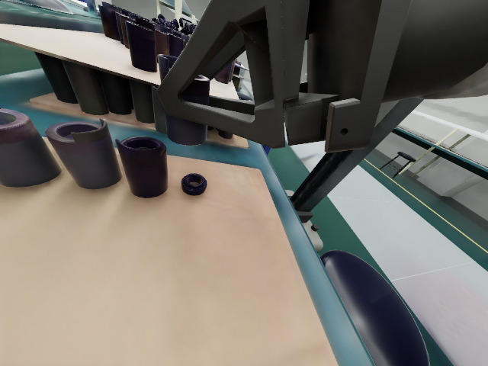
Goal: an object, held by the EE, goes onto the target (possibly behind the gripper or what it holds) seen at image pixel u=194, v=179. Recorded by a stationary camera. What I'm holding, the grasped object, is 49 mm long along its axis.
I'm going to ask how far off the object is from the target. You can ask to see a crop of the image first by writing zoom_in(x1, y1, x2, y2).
zoom_in(100, 80, 250, 230)
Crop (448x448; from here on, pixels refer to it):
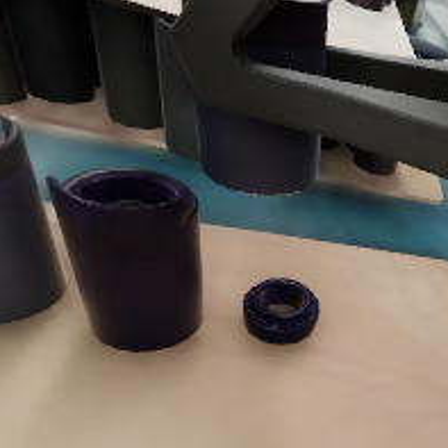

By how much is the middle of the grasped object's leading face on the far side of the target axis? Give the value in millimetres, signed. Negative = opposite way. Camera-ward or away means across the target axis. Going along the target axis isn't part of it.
6.9

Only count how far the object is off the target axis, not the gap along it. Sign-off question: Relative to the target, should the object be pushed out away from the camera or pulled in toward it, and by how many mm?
In toward the camera, 6.9 mm

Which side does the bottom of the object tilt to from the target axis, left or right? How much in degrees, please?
4° right

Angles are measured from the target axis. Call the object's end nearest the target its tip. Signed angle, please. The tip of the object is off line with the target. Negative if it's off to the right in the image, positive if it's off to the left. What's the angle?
-4°

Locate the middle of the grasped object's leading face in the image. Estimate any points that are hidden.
(262, 170)

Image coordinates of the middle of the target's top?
(283, 296)

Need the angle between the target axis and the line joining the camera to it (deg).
47

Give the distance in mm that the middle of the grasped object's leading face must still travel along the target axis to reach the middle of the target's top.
41.0 mm

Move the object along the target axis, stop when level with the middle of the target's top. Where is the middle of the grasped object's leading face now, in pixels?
(256, 280)

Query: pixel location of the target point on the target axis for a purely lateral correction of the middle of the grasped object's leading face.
(295, 188)
